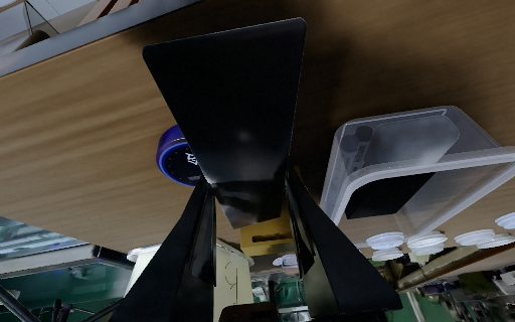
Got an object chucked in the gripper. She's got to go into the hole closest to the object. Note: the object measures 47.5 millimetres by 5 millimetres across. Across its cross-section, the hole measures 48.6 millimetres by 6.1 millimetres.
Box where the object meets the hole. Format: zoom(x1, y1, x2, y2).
zoom(100, 20, 350, 270)
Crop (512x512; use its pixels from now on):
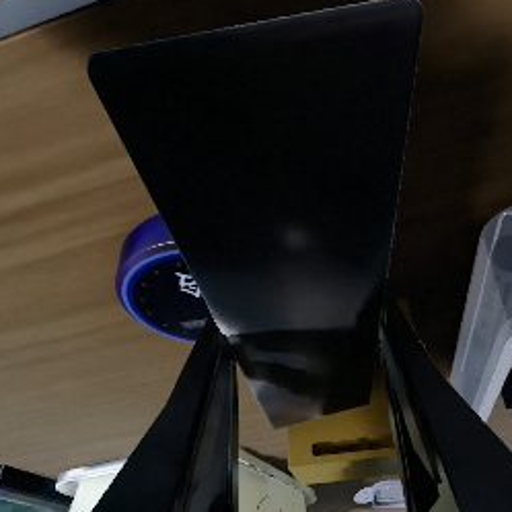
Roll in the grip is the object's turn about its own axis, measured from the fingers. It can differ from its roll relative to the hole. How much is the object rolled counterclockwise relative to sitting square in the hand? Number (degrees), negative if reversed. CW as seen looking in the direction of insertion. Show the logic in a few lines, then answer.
Across its leading end, its midline runs from [271, 426] to [369, 399]
Square in the fingers, that would run from [270, 417] to [371, 408]
So it's rolled about 10° counterclockwise
=> 10
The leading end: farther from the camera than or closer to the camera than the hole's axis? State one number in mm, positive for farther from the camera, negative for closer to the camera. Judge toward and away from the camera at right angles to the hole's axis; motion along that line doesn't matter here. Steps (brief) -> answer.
Leading end at [320, 412], hole at [363, 443]
Gap along the axis ≈ 7.6 mm
Pushed straight in, it lands at [322, 418]
Its miss has a component of 37.0 px farther from the camera
Scale that way ≈ 2.11 px/mm
Offset = 37.0 / 2.11 = 17.5 mm
=> 17.5
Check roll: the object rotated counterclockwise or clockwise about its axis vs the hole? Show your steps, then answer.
Across its leading end, its midline runs from [271, 426] to [369, 399]
Matched to the hole, that would run from [270, 417] to [371, 408]
So it's rolled about 10° counterclockwise
=> Counterclockwise
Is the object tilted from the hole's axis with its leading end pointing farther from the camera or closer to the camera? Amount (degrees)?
5° farther
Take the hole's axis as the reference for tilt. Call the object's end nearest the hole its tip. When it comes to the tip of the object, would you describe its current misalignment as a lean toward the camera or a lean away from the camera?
Away
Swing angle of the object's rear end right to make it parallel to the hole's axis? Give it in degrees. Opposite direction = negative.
-4
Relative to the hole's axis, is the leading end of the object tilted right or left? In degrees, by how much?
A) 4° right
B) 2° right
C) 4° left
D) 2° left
C
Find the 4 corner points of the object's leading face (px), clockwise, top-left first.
[270, 421], [367, 394], [370, 404], [272, 431]
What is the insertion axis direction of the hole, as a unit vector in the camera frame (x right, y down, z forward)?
[0.14, 0.57, 0.81]
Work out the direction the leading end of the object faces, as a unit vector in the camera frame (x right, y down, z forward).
[0.04, 0.52, 0.85]
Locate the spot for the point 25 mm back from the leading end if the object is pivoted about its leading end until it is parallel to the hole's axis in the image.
[312, 391]
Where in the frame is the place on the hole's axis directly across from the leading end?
[362, 438]
